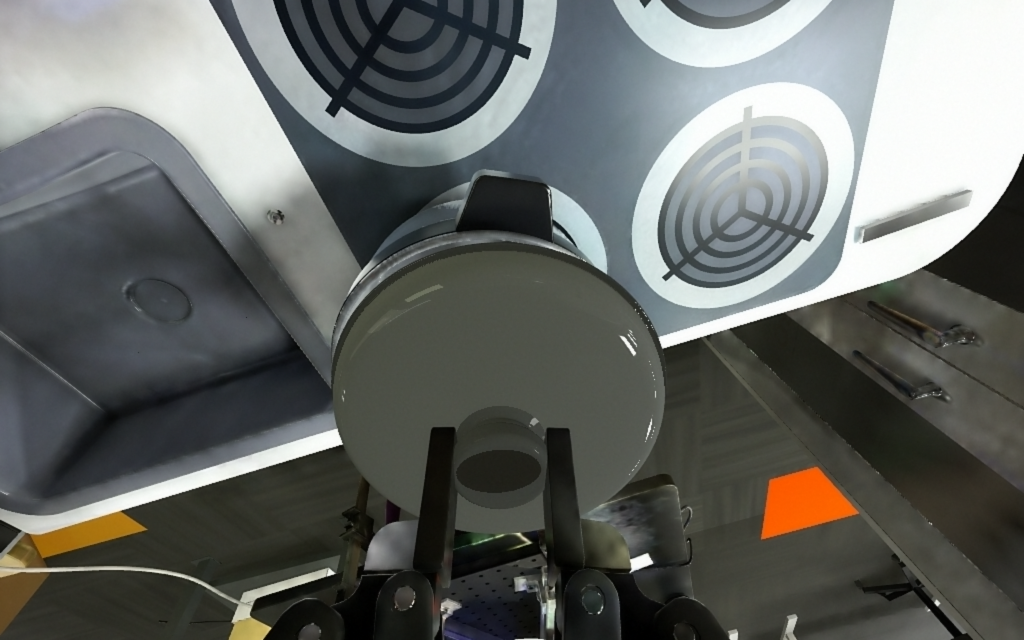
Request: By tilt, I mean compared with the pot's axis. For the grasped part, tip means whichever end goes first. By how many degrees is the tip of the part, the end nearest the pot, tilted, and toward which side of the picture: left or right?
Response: 5° to the right

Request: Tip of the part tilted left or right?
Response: Right

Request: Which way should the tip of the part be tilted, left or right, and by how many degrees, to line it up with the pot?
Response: Left, 5 degrees

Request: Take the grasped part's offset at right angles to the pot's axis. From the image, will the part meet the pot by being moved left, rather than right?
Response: Yes

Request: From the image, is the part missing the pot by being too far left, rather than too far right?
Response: No

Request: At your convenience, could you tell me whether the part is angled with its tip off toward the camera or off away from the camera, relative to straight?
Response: Away

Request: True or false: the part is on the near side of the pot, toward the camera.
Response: True
